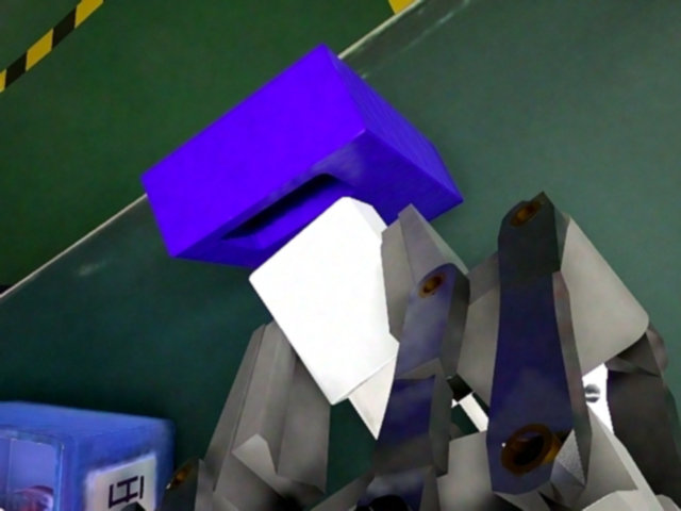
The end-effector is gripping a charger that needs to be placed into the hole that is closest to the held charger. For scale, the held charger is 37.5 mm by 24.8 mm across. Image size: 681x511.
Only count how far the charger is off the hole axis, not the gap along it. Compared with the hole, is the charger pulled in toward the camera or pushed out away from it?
Pushed out

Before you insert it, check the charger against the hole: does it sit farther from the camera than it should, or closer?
Farther

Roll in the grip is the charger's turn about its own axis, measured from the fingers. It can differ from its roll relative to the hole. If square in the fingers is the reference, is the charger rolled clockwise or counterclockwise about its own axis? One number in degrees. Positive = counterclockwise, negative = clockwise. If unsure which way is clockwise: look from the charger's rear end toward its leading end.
0

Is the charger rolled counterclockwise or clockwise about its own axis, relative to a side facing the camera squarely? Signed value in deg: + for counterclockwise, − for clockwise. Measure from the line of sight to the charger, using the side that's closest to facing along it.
17

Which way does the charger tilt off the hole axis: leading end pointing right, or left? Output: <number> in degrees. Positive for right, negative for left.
-10

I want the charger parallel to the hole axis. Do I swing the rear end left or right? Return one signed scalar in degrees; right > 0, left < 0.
-10

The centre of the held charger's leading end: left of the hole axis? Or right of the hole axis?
Right

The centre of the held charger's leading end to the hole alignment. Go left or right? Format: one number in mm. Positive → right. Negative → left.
-3
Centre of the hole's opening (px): (289, 214)
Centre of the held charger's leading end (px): (310, 240)
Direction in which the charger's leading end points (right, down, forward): [-0.56, -0.79, 0.25]
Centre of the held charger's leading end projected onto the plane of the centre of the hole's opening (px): (298, 213)
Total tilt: 10°
